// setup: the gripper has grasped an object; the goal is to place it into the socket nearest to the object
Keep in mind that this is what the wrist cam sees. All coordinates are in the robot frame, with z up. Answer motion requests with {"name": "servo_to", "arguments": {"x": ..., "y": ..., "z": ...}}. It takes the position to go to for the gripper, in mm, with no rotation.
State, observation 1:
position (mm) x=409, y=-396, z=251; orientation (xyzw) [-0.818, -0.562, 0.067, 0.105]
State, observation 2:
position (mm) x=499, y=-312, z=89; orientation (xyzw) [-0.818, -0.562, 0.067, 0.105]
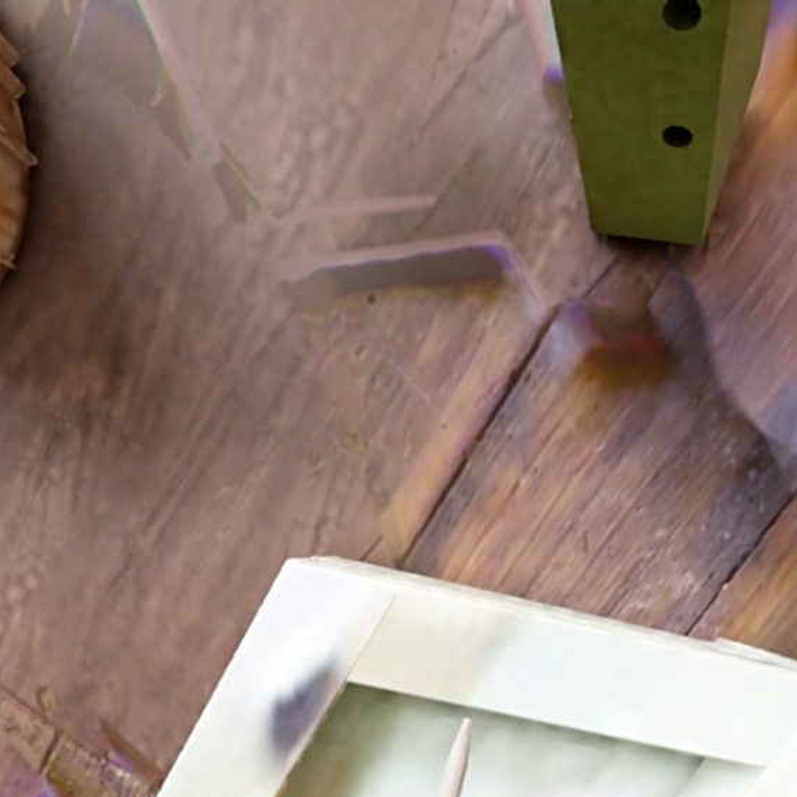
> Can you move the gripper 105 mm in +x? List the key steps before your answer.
Now at x=499, y=-312, z=89
Move by x=105, y=0, z=0
x: 499 + 105 = 604
y: -312 + 0 = -312
z: 89 + 0 = 89
So: {"name": "servo_to", "arguments": {"x": 604, "y": -312, "z": 89}}
